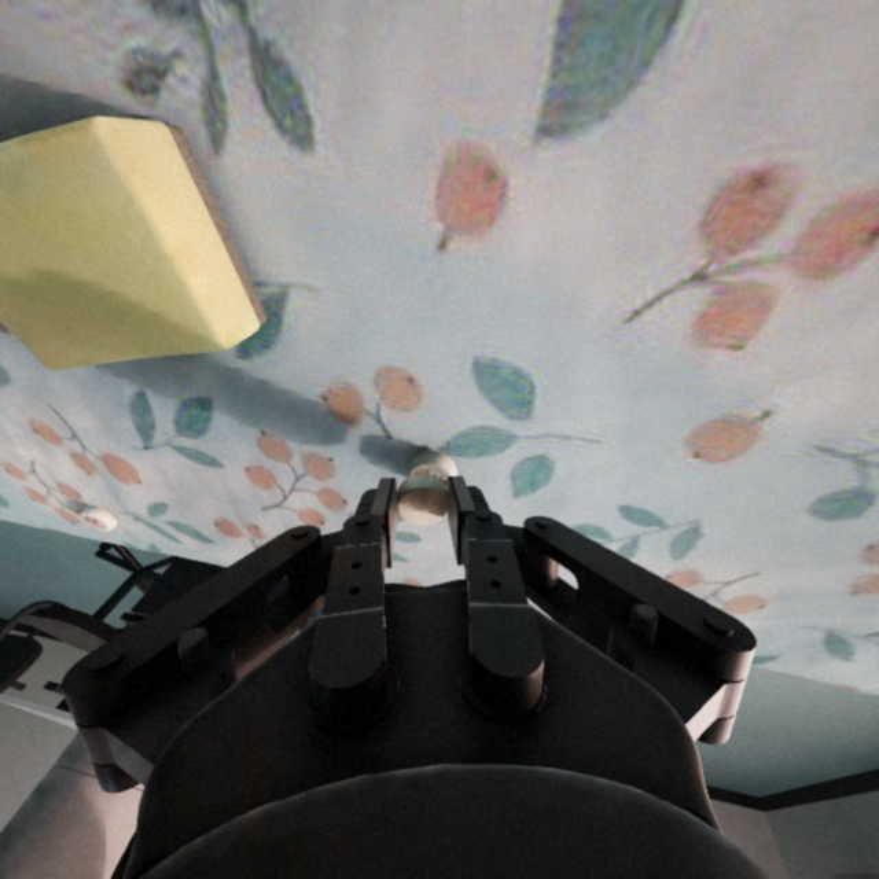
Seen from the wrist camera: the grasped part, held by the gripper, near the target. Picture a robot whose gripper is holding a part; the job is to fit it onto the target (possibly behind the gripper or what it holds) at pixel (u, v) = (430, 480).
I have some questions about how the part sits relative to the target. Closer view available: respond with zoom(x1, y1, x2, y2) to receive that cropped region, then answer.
zoom(350, 410, 490, 550)
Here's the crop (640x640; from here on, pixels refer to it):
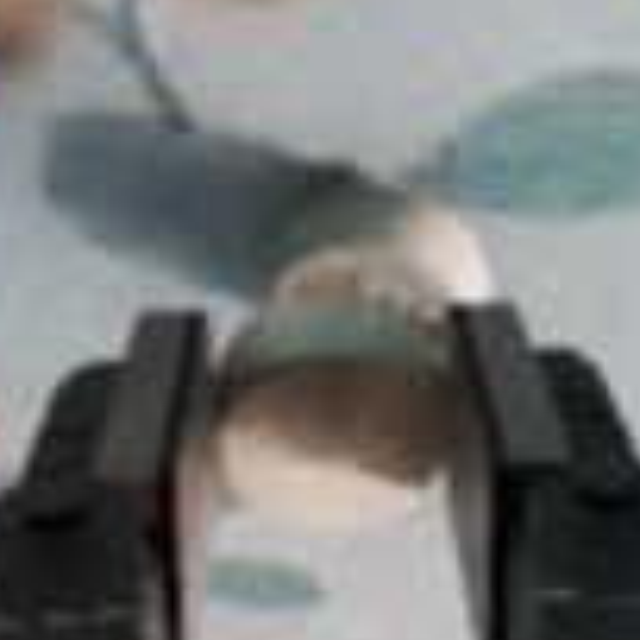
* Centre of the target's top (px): (366,323)
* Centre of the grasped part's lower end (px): (329,380)
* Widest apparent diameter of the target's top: 216 px
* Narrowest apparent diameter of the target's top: 148 px
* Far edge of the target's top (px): (345,392)
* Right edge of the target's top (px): (470,355)
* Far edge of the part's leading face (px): (308,466)
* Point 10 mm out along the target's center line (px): (346,392)
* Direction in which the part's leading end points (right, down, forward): [-0.06, -0.52, 0.85]

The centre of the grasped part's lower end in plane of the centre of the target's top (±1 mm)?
No
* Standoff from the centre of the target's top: 10.3 mm
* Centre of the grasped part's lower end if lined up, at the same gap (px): (345,394)

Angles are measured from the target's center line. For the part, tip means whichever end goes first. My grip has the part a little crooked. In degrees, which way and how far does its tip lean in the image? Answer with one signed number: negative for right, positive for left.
12°

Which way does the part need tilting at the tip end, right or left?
Right

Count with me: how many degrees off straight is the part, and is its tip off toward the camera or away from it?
11 degrees, away from the camera.

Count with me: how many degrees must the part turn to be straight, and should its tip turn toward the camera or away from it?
11 degrees, toward the camera.

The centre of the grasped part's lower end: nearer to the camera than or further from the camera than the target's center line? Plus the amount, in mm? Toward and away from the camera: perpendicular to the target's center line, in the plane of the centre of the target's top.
Nearer, 1.3 mm
